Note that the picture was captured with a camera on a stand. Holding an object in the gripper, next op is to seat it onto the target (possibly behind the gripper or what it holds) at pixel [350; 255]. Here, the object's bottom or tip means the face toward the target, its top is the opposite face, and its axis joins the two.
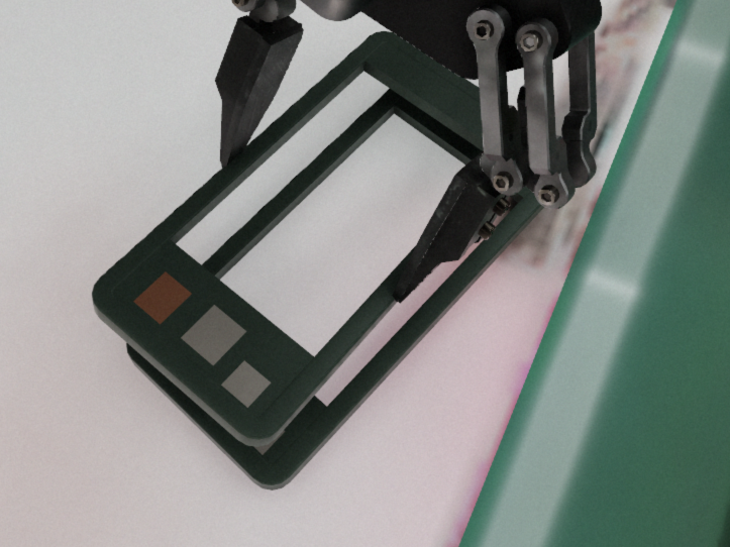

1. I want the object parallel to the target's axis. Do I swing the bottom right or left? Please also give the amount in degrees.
7° right
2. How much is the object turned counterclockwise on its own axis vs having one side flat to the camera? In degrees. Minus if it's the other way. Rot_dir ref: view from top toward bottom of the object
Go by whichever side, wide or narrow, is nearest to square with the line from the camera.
-27
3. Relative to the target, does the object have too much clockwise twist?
No.
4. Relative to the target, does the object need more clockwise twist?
Yes.
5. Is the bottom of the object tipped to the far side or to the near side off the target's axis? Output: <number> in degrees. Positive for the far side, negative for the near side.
-4
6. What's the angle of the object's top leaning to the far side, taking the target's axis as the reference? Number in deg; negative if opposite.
4
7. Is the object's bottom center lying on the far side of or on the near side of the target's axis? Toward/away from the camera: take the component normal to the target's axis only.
far side
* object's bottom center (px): (327, 215)
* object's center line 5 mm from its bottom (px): (329, 208)
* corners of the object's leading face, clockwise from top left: (81, 303), (379, 34), (540, 140), (258, 458)
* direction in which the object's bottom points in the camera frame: [-0.06, 0.57, 0.82]
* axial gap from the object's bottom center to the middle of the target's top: 19.6 mm
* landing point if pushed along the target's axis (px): (327, 240)
